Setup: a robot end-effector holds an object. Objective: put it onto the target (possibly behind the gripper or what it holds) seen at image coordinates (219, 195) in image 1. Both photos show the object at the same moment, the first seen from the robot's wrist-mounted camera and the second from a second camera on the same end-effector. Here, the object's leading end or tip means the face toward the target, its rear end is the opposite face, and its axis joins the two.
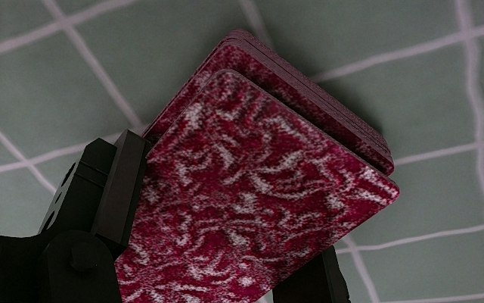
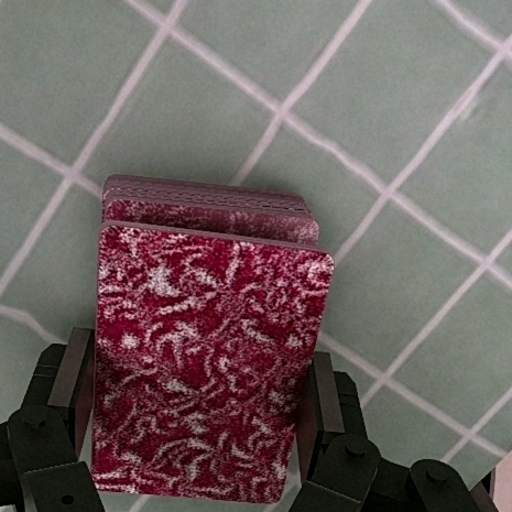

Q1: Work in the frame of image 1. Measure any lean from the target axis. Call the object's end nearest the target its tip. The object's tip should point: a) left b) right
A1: b

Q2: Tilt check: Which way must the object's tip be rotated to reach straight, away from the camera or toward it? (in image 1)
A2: The tip must be rotated 5° toward the camera.

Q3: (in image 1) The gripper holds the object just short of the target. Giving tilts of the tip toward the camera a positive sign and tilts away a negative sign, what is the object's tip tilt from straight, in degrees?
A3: -5°
